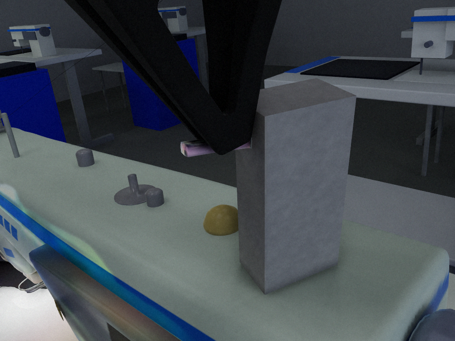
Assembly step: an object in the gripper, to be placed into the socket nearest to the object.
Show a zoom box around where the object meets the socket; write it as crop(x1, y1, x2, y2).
crop(140, 80, 270, 210)
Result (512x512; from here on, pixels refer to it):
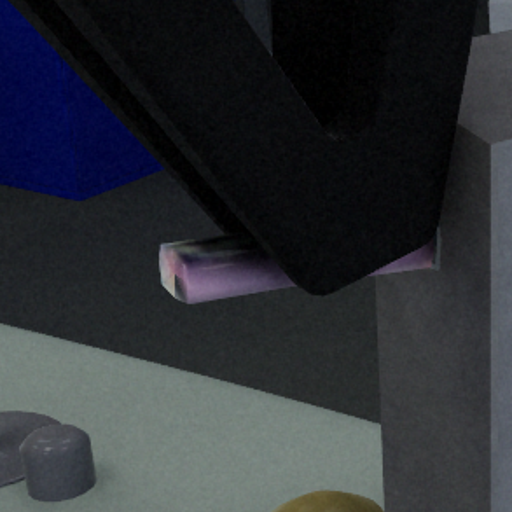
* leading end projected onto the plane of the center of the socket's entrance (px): (427, 236)
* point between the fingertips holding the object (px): (343, 253)
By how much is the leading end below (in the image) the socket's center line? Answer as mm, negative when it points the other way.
1.6
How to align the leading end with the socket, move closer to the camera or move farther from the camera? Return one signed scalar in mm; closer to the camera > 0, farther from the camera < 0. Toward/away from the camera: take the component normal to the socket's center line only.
-2.9
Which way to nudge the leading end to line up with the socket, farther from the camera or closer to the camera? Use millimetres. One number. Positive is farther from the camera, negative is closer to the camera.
2.9
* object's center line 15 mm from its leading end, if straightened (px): (281, 272)
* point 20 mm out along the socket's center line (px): (229, 268)
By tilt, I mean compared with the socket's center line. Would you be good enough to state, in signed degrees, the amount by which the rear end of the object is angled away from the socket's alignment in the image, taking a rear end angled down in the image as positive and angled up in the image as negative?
-5°
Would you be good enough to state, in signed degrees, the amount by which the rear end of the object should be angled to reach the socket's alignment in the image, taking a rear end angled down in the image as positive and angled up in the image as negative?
+5°
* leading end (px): (419, 238)
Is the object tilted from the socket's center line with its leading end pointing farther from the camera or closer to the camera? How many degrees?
3° farther
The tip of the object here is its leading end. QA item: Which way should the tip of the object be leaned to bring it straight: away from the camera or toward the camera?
The tip should be leaned 3° toward the camera.
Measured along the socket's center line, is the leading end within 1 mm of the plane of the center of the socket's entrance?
yes
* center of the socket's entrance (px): (412, 223)
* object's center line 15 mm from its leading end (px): (281, 258)
